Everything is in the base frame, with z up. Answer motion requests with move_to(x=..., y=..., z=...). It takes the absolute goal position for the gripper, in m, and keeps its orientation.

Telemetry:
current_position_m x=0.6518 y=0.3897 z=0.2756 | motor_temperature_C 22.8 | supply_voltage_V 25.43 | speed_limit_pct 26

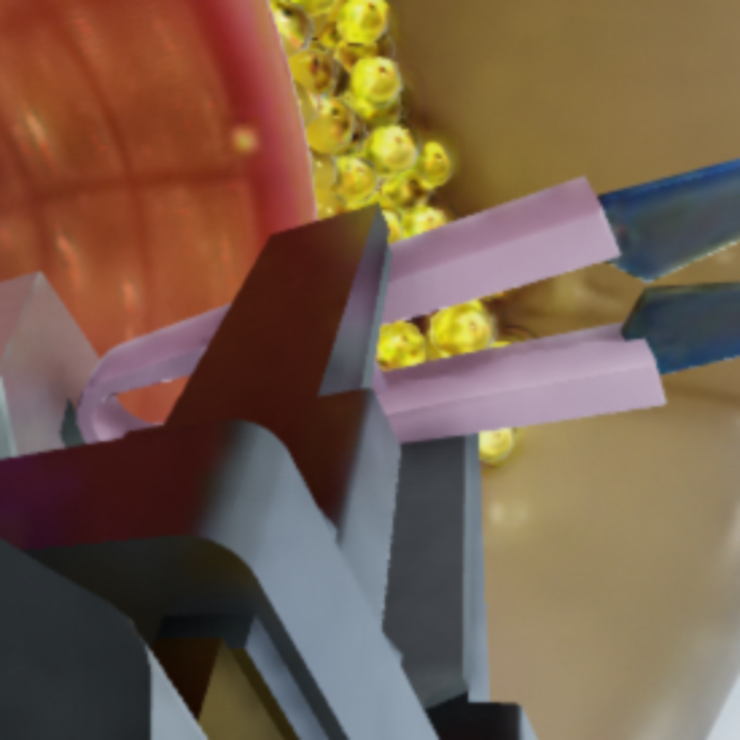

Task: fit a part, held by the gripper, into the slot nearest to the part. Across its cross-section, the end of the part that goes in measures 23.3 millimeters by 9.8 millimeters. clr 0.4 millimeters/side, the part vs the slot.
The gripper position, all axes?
x=0.6518 y=0.3897 z=0.2756
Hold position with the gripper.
move_to(x=0.6518, y=0.3897, z=0.2756)
